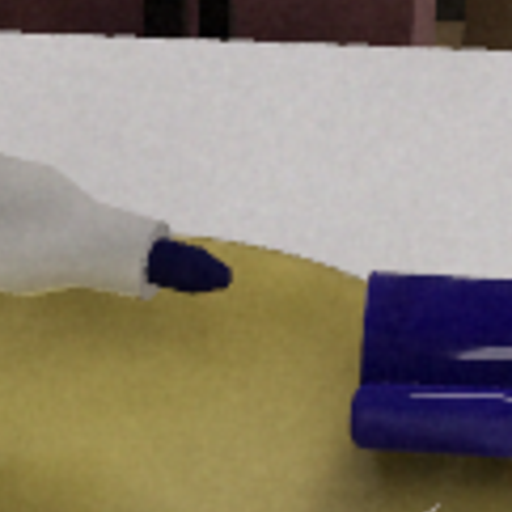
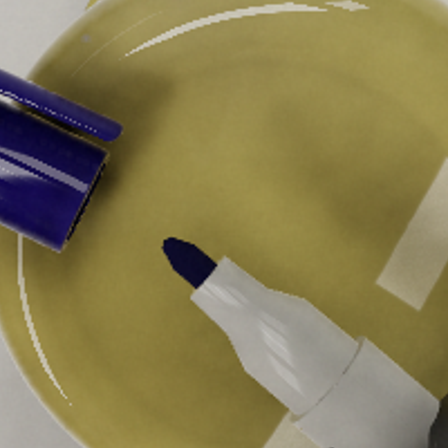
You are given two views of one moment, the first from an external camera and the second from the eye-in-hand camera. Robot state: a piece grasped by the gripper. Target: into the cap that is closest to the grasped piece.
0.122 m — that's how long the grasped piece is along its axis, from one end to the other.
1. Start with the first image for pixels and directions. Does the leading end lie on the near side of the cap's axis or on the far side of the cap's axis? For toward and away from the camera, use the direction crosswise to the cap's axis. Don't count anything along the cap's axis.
near side
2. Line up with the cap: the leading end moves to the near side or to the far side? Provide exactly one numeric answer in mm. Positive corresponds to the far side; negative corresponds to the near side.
+7.3
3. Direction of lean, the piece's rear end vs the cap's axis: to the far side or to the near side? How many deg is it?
10° to the far side
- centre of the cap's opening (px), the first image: (364, 354)
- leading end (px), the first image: (232, 279)
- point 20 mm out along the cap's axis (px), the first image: (154, 342)
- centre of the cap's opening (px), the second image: (85, 202)
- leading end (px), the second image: (163, 239)
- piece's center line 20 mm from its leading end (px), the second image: (278, 337)
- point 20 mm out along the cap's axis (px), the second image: (215, 265)
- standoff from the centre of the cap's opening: 11.8 mm
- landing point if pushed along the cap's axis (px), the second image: (82, 201)
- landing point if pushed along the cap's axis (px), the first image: (364, 286)
